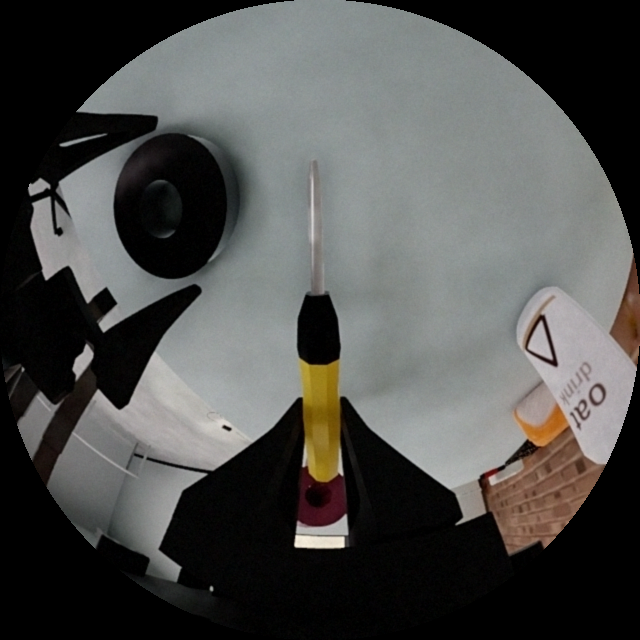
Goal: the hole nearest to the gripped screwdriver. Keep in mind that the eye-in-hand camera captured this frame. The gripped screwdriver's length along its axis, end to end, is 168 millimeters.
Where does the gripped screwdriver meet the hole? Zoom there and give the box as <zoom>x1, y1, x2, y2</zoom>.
<zoom>270, 420, 380, 530</zoom>
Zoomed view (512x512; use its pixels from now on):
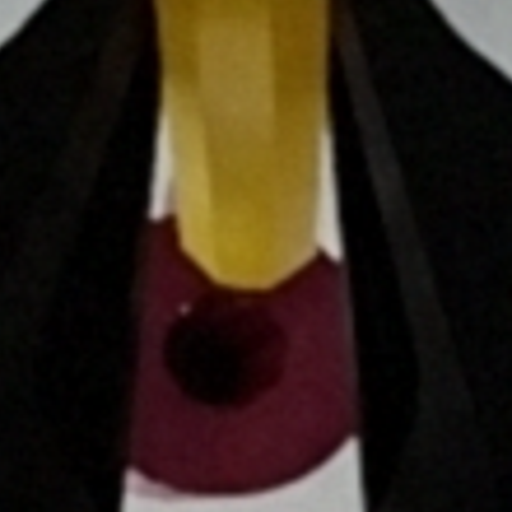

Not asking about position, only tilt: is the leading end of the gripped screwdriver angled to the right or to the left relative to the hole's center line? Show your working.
Leading end at (252, 255)
50 mm back along its center line: (244, 47)
If it were straight, that would be at (374, 140)
The difference has a component of 116.9 px to the left
At about 8.97 px/mm, that's 116.9 / 8.97 = 13.0 mm
Its back end leans asin(13.0 / 50) = 15° that way, so its leading end points to the right
Answer: Right

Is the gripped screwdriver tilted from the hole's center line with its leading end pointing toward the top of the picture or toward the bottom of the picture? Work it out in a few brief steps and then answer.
Leading end at (252, 255)
50 mm back along its center line: (244, 47)
If it were straight, that would be at (374, 140)
The difference has a component of 97.4 px toward the top of the picture
At about 8.19 px/mm, that's 97.4 / 8.19 = 11.9 mm
Its back end leans asin(11.9 / 50) = 14° that way, so its leading end points toward the bottom of the picture
Answer: Down

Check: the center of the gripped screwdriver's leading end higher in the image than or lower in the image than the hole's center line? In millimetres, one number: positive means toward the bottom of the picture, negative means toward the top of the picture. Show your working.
Leading end at (252, 255), hole at (226, 349)
Gap along the axis ≈ 17.7 mm
Pushed straight in, it lands at (224, 280)
Its miss has a component of 69.1 px toward the top of the picture
Scale that way ≈ 5.78 px/mm
Offset = 69.1 / 5.78 = 12.0 mm
Answer: -12.0

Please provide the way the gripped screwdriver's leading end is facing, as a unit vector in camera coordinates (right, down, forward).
[0.03, 0.93, 0.37]

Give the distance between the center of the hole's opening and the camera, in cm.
17.4 cm

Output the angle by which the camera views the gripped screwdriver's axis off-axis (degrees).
28 deg

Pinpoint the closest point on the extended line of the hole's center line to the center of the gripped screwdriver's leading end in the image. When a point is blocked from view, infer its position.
(255, 331)
